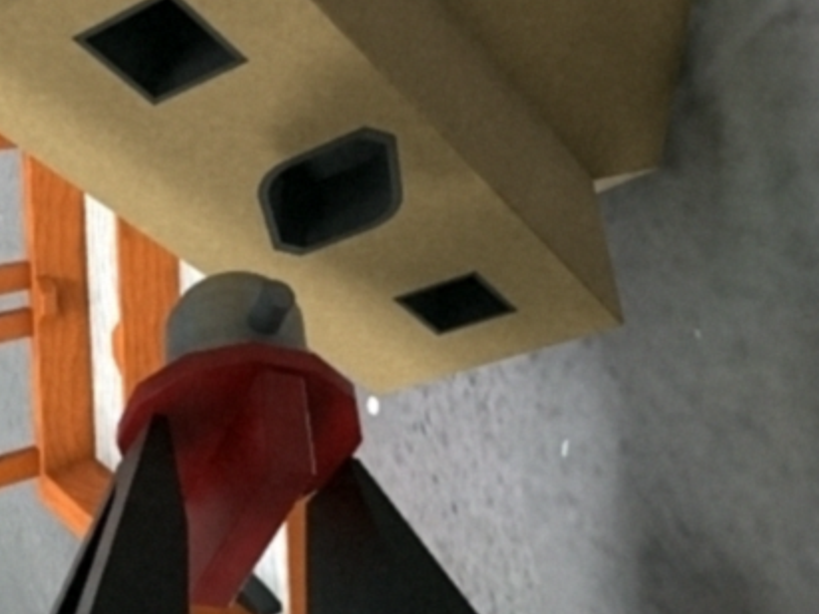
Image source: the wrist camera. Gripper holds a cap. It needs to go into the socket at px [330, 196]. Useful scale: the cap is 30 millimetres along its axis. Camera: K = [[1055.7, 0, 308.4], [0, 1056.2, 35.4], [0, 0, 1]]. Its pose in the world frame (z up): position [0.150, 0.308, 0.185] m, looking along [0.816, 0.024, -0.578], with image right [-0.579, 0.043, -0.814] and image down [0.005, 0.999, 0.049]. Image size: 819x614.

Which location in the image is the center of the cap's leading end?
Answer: (233, 310)
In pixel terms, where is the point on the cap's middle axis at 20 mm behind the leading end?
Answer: (242, 452)
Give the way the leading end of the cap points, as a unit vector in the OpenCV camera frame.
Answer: [-0.11, -0.55, 0.83]
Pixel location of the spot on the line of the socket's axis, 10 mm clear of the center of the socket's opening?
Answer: (331, 257)
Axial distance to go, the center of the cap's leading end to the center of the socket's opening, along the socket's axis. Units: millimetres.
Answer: 23 mm
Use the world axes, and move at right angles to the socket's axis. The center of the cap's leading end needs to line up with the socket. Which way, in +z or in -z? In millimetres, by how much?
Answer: 13 mm -z
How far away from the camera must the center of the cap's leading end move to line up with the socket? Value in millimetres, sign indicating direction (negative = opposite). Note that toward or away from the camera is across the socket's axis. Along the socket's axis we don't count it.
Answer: 8
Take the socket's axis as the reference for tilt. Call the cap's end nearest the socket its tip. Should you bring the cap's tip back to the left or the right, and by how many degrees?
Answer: The right, 6°
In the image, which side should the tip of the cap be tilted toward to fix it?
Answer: Right
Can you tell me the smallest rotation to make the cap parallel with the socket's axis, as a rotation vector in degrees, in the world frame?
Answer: [-4, 5, -13]
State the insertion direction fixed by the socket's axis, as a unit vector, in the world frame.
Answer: [0.55, -0.71, -0.44]
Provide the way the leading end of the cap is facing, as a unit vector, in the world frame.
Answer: [0.74, -0.53, -0.42]
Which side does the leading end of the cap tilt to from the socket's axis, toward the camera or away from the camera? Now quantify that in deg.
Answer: 14 degrees away
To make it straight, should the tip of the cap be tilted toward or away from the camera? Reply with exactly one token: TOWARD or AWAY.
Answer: TOWARD
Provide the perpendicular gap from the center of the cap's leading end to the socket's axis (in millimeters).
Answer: 15
